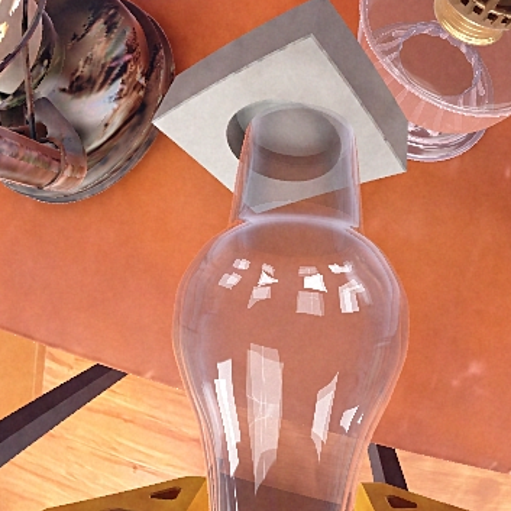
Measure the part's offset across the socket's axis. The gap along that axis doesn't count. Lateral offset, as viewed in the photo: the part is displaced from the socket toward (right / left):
Right
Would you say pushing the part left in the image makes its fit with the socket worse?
No
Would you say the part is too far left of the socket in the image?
No
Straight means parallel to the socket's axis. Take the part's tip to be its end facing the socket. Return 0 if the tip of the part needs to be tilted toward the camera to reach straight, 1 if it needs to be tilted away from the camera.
1
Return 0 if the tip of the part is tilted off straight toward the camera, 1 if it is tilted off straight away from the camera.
0
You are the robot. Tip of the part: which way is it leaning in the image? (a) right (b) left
b
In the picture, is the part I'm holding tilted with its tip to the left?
Yes
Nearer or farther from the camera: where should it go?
farther
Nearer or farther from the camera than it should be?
nearer
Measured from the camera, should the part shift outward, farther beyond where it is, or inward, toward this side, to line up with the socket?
Outward
